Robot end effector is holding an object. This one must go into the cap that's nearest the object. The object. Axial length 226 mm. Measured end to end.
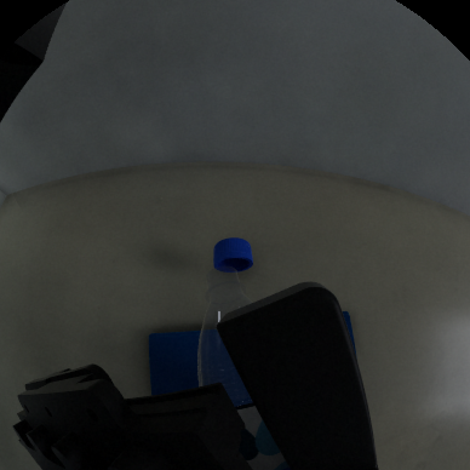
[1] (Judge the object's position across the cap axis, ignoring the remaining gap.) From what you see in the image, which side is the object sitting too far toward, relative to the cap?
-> The left

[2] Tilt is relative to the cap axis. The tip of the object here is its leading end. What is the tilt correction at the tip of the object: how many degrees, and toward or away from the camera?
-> 13° toward the camera

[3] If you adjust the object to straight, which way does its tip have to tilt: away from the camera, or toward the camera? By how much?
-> Toward the camera, 13 degrees

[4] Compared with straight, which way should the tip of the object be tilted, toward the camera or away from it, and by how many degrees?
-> Toward the camera, 13°

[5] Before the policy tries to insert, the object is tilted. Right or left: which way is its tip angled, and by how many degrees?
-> Left, 9 degrees

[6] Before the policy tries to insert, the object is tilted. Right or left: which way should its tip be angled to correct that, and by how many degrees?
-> Right, 9 degrees

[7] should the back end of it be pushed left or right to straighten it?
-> left
